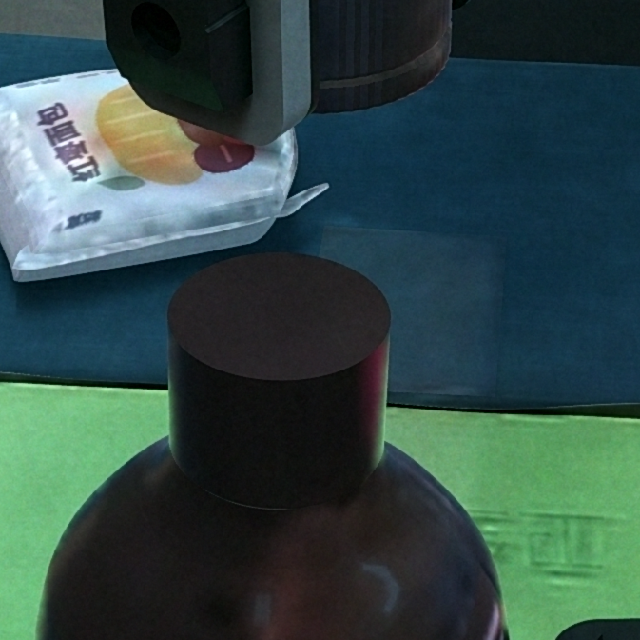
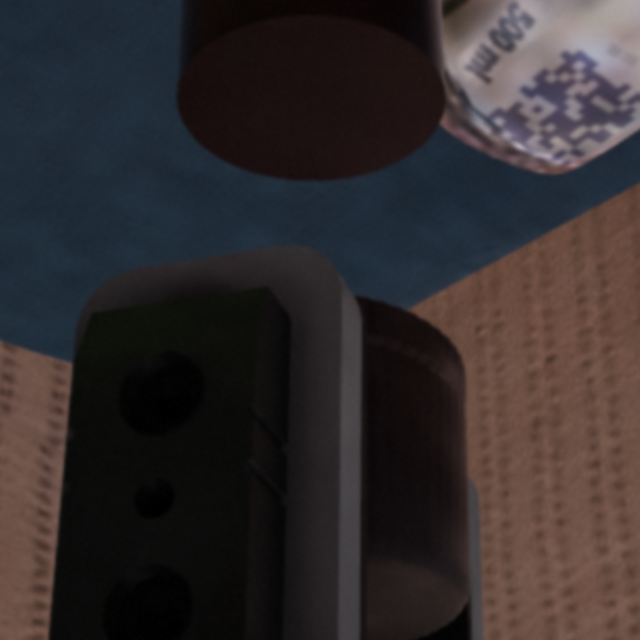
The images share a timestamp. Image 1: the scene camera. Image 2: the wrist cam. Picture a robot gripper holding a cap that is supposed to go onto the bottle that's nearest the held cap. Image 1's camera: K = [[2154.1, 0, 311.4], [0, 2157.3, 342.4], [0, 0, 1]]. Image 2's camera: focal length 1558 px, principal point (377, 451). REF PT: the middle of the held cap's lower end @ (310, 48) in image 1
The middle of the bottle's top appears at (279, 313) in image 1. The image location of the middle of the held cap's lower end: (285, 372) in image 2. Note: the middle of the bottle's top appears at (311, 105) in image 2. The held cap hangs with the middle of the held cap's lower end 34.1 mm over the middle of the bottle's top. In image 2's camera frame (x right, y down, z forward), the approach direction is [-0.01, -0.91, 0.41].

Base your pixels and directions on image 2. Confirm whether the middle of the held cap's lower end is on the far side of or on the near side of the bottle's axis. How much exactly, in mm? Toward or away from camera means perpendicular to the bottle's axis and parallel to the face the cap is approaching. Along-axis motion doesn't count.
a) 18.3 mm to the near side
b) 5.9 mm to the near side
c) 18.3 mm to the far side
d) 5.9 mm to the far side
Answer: b

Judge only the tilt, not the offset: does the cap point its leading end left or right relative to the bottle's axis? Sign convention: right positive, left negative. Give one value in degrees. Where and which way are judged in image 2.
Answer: 0

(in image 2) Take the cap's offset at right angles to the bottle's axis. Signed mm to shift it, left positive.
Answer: -2.2 mm

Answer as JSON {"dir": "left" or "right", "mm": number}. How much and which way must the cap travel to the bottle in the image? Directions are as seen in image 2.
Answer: {"dir": "right", "mm": 2.2}
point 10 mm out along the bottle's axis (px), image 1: (279, 245)
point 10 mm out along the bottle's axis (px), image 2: (310, 186)
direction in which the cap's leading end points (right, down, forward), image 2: [-0.01, -0.92, 0.40]
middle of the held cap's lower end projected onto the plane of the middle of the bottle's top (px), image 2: (290, 69)
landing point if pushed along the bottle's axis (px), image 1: (307, 290)

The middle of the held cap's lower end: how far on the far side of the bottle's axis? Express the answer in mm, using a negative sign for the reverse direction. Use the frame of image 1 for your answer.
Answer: +5.2

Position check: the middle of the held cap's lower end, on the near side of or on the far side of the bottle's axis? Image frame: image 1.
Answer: far side
